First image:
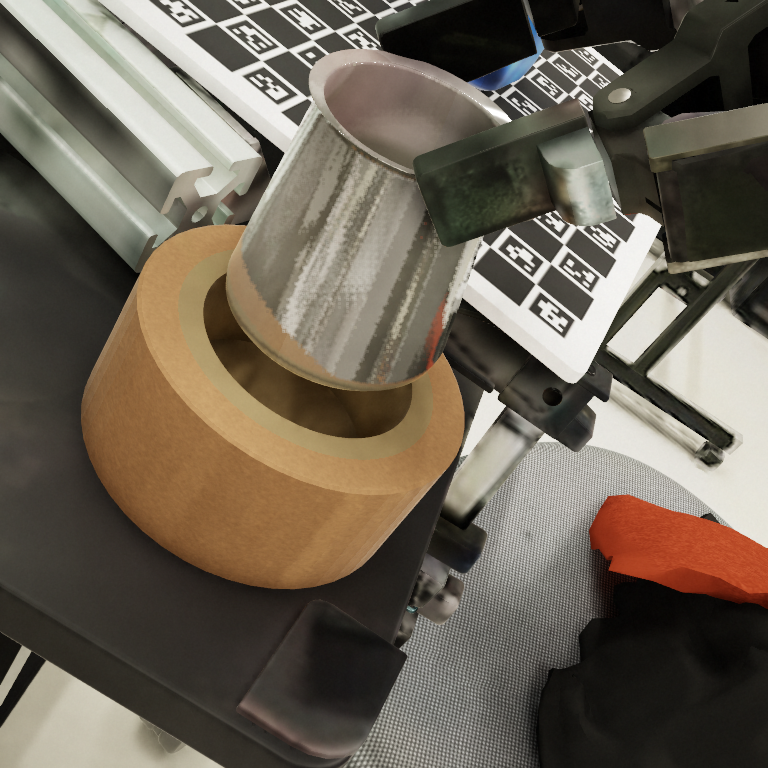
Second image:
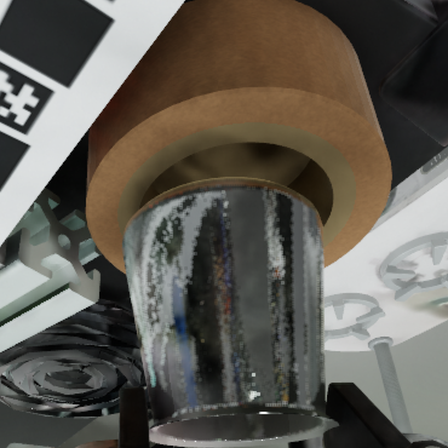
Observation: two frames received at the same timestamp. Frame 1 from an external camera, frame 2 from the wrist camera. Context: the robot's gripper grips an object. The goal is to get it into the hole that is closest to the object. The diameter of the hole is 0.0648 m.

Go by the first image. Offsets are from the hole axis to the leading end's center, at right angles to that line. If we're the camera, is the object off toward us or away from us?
away from us
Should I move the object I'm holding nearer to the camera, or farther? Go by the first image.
I should move it nearer.
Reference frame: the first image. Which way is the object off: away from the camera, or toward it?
away
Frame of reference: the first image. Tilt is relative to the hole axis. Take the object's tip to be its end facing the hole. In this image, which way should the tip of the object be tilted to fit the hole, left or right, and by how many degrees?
Left, 8.4 degrees
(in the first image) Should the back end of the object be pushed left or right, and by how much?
Right, 8.4°
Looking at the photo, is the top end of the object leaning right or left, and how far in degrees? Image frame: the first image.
Left, 8.4°
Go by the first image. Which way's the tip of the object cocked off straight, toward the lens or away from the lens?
Away
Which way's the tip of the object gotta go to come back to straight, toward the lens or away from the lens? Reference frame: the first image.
Toward
